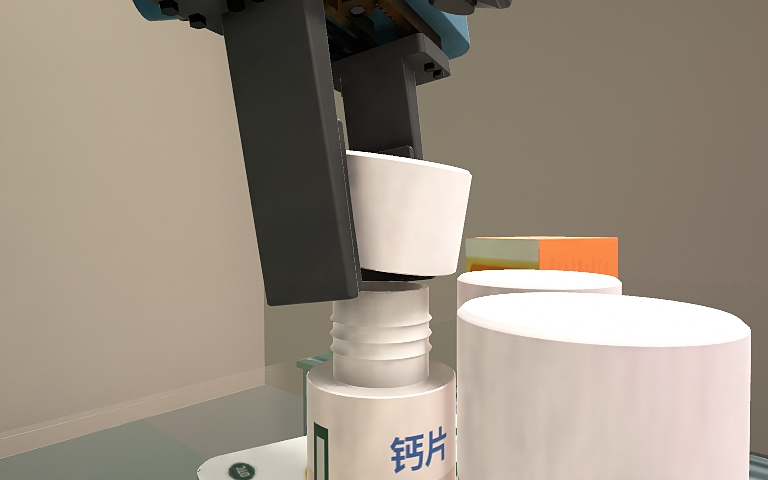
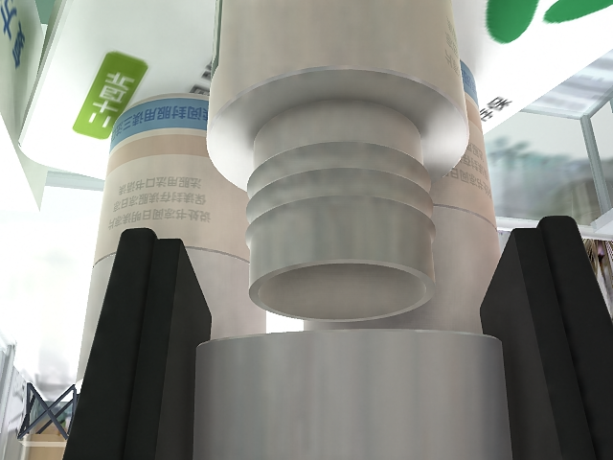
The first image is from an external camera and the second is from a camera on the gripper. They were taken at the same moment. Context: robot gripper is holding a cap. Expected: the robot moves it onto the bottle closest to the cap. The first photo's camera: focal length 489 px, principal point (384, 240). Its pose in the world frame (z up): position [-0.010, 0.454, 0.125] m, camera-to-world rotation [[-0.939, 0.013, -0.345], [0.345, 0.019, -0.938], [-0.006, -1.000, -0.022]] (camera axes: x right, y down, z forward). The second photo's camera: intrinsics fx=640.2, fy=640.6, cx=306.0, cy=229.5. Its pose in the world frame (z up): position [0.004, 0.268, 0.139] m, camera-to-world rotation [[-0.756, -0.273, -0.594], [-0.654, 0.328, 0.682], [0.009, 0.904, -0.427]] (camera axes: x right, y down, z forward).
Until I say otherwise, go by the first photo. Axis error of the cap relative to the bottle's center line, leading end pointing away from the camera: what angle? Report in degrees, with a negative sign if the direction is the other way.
5

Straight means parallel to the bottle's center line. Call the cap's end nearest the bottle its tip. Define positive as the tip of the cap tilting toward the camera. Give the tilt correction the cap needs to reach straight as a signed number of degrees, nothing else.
5

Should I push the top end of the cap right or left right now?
Left

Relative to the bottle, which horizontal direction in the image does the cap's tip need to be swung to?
Right
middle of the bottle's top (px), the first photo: (380, 285)
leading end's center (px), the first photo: (381, 259)
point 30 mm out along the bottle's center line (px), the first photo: (380, 175)
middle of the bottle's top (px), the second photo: (341, 294)
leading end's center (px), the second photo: (346, 345)
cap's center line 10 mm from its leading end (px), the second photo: (349, 422)
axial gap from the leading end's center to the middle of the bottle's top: 7 mm
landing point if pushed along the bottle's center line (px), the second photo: (344, 295)
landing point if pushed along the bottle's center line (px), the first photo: (382, 285)
